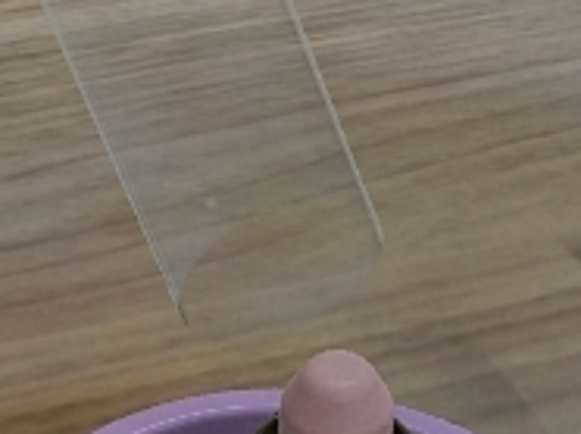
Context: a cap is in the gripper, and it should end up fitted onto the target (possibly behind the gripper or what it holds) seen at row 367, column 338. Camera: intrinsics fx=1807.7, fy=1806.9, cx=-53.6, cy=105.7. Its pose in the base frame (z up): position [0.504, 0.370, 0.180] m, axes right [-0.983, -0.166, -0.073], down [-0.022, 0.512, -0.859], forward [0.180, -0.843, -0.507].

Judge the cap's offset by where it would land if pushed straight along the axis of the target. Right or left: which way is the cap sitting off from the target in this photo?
left
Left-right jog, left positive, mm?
-6 mm
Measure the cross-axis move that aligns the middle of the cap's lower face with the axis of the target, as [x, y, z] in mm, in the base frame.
[-5.4, 5.6, 0.0]
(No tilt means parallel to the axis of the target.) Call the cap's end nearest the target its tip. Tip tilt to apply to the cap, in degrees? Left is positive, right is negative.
+20°
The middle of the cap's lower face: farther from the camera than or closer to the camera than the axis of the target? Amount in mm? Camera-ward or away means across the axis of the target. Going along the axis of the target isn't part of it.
5 mm farther
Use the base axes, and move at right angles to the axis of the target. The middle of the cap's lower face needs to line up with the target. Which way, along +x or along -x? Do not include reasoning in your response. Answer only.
-x
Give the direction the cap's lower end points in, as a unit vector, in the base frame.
[-0.35, 0.01, -0.94]
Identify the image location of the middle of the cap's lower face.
(278, 268)
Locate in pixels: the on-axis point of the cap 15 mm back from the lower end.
(220, 133)
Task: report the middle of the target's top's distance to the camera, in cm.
16.6 cm
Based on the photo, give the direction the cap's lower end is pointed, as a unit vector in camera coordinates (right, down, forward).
[0.41, 0.82, 0.41]
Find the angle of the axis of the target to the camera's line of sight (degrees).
51
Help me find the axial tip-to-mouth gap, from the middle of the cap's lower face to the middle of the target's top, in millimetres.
7
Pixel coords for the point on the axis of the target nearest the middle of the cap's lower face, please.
(341, 308)
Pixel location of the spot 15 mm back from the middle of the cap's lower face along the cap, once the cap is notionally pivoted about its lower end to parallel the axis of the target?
(282, 126)
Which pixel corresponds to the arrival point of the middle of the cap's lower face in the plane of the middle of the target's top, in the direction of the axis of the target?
(277, 326)
